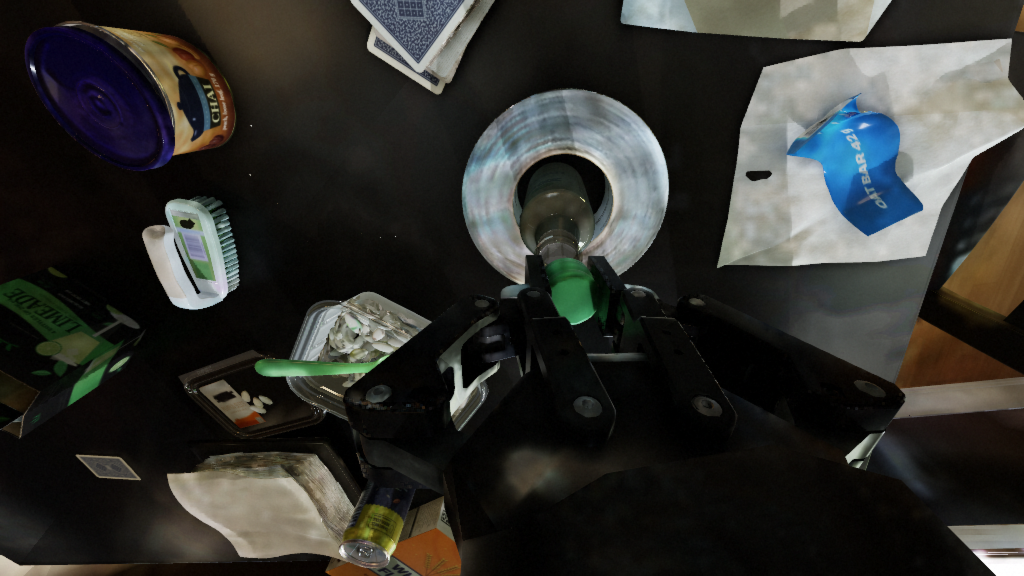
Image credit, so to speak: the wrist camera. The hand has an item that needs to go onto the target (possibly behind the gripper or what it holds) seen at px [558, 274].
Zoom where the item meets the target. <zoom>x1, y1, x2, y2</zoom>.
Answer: <zoom>510, 230, 610, 330</zoom>
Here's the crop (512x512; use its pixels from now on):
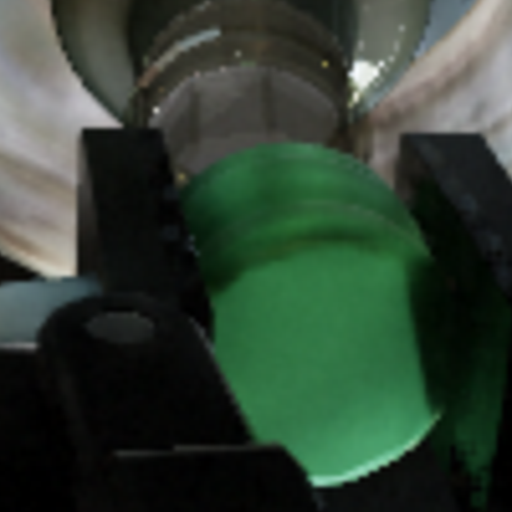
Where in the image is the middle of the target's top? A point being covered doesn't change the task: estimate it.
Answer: [247, 226]
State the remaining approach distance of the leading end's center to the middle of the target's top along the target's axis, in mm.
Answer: 5 mm
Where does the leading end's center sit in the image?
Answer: [278, 267]
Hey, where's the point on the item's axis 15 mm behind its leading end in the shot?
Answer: [308, 346]
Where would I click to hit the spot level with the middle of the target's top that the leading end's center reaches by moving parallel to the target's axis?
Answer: [276, 241]
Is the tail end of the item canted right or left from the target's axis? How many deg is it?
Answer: right, 8 deg
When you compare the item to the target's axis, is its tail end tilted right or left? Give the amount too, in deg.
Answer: right, 8 deg
